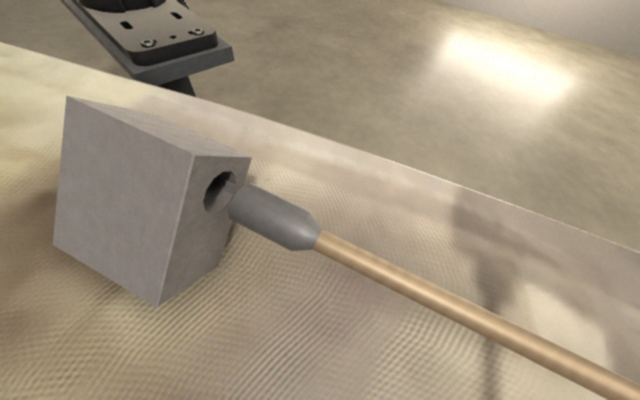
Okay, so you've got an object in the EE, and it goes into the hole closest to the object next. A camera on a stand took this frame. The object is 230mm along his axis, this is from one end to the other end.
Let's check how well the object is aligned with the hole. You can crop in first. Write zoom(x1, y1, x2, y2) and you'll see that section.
zoom(170, 80, 400, 310)
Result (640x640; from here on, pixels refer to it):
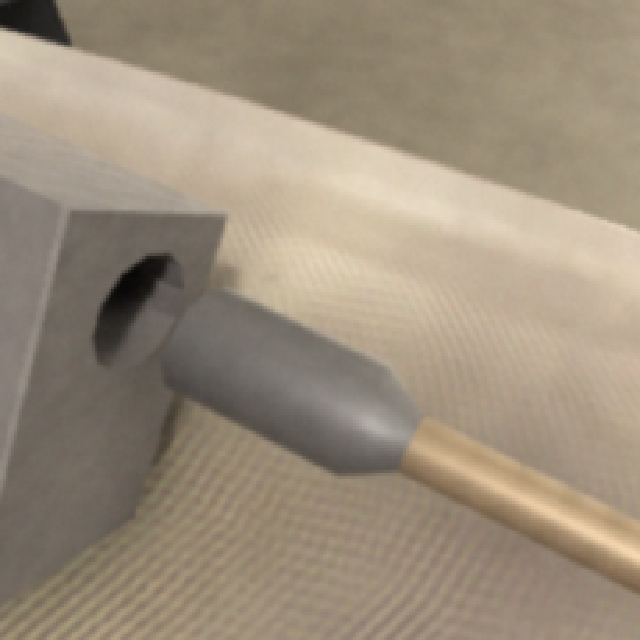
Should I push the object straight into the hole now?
Yes. It's lined up and straight, so guide it straight in.
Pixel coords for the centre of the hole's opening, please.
(142, 312)
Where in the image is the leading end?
(202, 339)
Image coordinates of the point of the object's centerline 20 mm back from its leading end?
(349, 413)
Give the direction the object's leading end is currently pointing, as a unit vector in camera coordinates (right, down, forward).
[-0.89, -0.42, 0.16]
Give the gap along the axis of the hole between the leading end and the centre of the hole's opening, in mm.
8
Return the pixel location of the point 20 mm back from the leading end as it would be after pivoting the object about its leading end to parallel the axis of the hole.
(350, 411)
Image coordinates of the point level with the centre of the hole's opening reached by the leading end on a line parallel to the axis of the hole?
(143, 311)
